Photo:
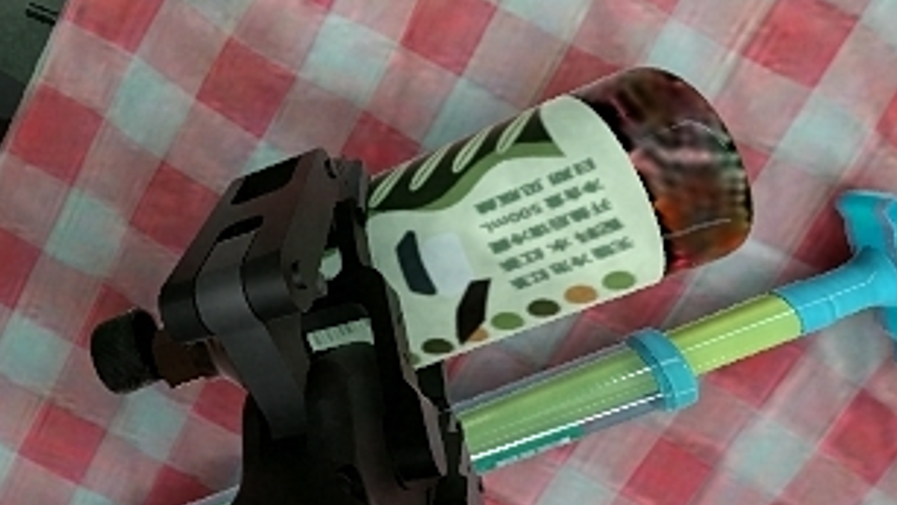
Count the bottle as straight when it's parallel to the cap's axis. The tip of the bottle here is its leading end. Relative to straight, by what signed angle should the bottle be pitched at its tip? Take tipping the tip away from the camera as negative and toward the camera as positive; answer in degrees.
+4°
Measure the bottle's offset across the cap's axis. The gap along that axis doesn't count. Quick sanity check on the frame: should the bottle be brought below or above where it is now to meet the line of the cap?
Above
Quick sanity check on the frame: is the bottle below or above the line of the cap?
Below
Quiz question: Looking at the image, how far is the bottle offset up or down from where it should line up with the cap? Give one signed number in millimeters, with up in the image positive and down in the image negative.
-8.1 mm
